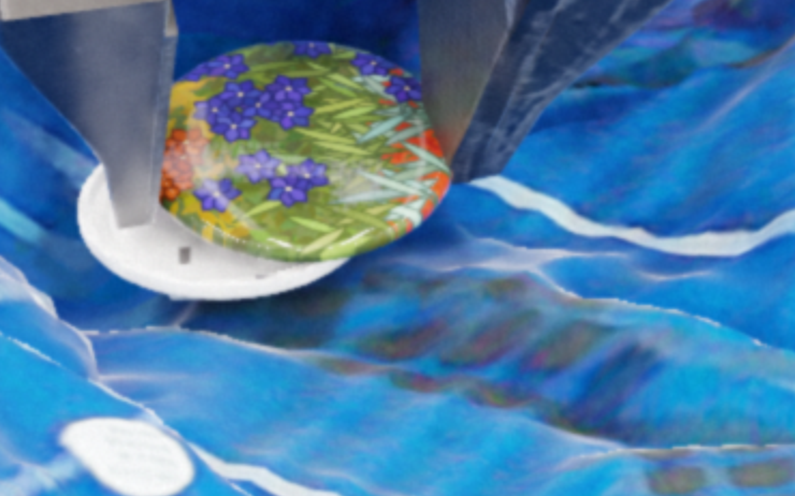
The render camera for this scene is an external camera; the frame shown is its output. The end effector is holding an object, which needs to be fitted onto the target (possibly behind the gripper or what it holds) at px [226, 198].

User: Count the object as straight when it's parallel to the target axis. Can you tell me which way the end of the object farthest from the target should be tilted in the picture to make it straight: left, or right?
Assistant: Left
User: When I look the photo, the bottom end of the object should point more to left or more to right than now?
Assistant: right
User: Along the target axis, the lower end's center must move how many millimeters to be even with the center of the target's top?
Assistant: 5 mm
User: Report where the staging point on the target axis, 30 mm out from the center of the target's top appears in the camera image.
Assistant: (216, 13)
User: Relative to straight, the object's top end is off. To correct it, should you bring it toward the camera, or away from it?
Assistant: away
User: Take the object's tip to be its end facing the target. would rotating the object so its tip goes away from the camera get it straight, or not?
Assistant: no
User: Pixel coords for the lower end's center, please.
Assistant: (298, 156)
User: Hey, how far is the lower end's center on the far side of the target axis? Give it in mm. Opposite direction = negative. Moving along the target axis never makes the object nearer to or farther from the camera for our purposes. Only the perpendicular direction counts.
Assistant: 2
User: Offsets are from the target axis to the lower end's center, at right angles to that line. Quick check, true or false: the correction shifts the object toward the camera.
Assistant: True
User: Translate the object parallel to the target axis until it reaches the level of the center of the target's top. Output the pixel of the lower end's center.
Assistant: (300, 186)
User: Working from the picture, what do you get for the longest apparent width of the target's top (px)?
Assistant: 302 px
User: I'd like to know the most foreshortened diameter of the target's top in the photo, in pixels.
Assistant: 166 px
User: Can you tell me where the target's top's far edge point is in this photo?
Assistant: (223, 117)
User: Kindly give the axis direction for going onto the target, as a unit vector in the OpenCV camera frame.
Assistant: [0.05, 0.85, 0.53]
